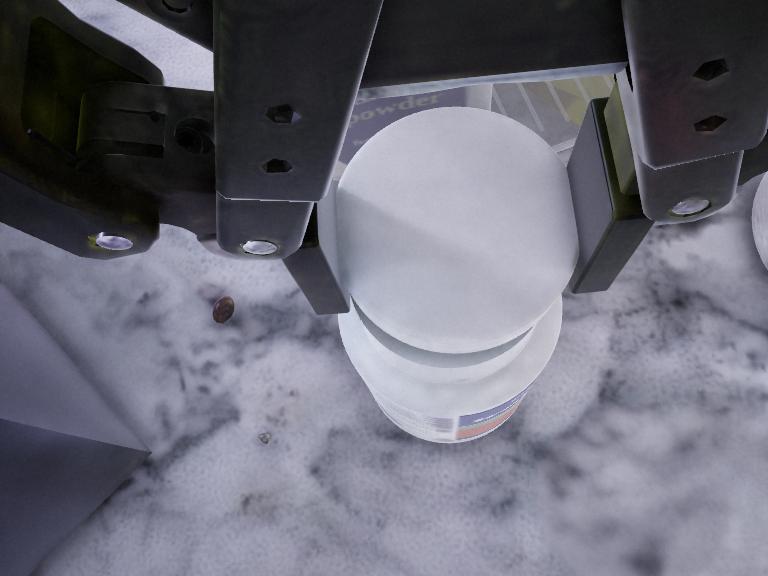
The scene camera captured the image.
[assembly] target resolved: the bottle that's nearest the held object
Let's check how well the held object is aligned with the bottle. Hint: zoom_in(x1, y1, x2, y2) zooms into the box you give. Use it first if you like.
zoom_in(200, 70, 590, 460)
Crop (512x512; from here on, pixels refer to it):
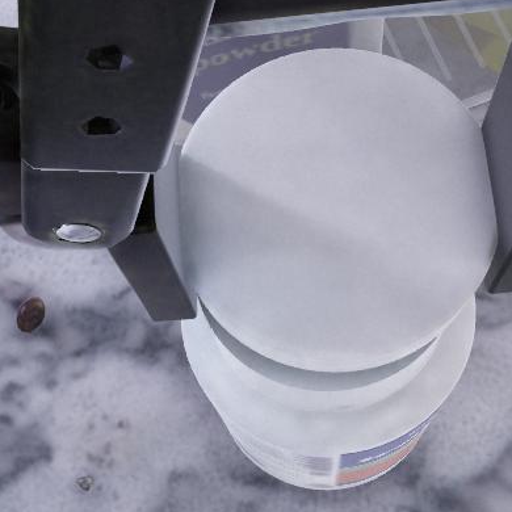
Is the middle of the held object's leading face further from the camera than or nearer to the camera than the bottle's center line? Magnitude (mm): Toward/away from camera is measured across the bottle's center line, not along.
Further, 5.5 mm
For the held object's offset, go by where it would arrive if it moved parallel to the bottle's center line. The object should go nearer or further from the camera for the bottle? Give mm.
Nearer, 5.5 mm.
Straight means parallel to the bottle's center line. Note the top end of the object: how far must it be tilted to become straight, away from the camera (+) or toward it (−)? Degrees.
3°
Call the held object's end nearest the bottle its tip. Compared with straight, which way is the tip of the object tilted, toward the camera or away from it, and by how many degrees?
Away from the camera, 3°
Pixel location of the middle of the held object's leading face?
(332, 220)
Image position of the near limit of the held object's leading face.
(331, 372)
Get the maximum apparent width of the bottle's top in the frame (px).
270 px
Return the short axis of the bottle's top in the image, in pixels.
249 px
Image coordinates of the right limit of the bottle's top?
(463, 259)
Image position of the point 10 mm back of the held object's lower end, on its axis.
(335, 196)
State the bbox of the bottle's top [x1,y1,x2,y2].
[193, 137, 462, 392]
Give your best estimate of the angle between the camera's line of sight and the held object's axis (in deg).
19°
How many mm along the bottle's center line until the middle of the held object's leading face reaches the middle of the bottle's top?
2.2 mm
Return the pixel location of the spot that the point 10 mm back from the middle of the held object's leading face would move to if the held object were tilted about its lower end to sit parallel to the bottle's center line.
(332, 193)
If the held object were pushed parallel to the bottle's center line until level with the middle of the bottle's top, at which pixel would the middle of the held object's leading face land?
(332, 225)
